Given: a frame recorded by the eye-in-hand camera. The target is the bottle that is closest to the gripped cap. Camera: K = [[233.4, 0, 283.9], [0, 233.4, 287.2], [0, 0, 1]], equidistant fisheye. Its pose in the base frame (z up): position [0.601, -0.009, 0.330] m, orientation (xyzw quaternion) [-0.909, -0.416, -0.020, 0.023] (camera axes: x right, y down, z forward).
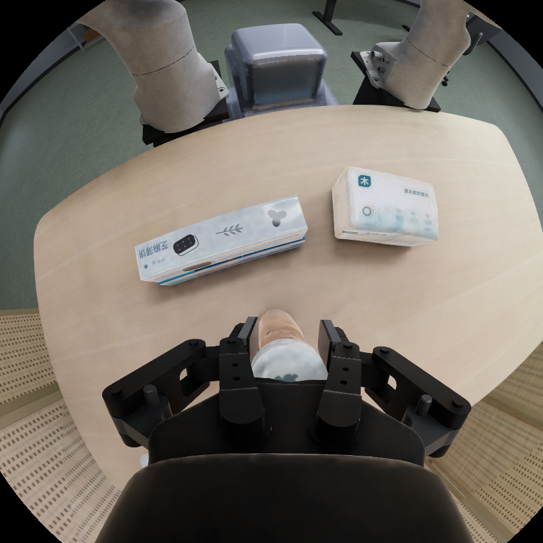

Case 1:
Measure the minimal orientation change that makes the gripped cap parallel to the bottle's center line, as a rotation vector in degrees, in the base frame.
[-1, 3, 0]
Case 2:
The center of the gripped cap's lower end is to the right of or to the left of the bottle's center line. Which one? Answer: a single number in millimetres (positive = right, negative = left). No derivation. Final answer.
-3.8
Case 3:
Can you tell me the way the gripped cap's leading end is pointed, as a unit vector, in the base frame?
[0.05, 0.01, -1.00]
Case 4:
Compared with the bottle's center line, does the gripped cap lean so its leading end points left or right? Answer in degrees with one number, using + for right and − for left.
2.5
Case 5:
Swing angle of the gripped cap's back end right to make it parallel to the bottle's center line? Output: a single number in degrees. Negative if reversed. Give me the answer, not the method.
2.5
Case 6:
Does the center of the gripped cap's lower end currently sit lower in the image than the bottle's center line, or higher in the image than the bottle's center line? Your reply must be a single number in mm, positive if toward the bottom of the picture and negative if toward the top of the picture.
-8.3
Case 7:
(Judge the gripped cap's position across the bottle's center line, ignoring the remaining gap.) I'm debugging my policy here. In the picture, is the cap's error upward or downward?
Upward
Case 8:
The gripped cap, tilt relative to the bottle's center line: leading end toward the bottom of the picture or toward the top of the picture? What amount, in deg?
Down, 1.7°
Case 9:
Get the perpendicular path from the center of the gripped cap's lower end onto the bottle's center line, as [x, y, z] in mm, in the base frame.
[8.7, -2.5, 0.0]
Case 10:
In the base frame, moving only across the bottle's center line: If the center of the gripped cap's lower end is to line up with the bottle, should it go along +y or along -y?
-y
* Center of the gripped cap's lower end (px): (287, 374)
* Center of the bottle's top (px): (286, 357)
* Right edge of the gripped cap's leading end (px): (324, 373)
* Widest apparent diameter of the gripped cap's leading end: 74 px
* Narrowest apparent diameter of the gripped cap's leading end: 69 px
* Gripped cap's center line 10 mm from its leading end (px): (287, 380)
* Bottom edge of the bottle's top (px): (286, 377)
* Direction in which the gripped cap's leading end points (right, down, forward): [-0.01, 0.05, 1.00]
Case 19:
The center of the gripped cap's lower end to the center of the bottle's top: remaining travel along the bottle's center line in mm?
Unclear from this far: roughly 47 to 68 mm. A closer look would settle it.
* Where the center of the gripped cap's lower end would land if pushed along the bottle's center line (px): (281, 347)
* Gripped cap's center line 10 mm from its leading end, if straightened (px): (288, 380)
